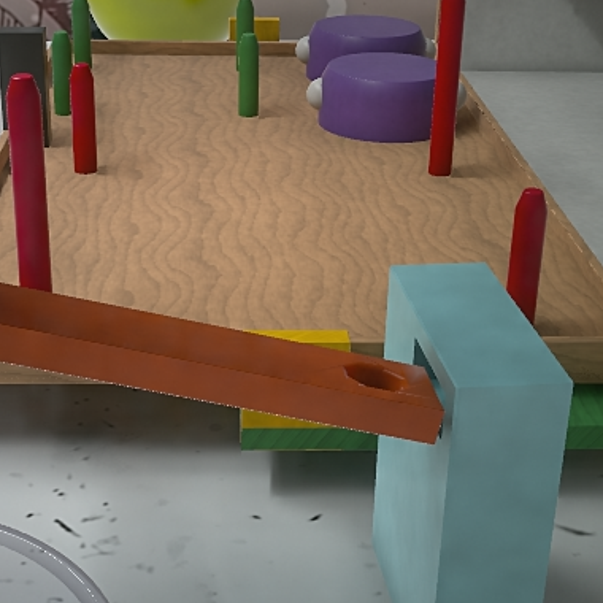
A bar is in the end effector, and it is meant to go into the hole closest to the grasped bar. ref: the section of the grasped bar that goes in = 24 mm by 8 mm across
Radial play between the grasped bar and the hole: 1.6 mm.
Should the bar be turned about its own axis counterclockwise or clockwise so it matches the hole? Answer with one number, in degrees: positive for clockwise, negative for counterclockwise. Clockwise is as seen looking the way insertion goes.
5.4
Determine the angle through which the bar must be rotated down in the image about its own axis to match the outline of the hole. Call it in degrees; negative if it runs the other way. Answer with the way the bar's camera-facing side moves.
5.4
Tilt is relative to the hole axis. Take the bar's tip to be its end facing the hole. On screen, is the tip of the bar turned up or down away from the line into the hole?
down
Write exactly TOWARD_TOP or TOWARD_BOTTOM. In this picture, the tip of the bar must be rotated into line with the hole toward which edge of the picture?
TOWARD_TOP
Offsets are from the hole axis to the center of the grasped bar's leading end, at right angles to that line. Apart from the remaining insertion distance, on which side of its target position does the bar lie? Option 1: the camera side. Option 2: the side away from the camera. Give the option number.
1
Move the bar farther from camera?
Yes
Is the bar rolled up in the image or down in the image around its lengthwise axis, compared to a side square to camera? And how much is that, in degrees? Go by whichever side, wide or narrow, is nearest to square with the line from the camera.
down, 21.1°
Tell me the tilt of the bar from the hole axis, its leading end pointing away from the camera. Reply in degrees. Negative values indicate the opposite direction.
1.4
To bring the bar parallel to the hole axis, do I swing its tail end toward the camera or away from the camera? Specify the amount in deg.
away, 1.4°
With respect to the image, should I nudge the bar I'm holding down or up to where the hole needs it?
up
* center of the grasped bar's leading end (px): (429, 404)
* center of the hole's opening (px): (427, 386)
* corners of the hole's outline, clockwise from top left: (415, 336), (445, 394), (441, 441), (411, 380)
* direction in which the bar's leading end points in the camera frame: [0.97, 0.20, 0.13]
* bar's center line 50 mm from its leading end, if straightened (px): (195, 415)
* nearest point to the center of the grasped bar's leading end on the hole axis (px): (419, 387)
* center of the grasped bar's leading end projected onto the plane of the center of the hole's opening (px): (438, 404)
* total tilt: 13.4°
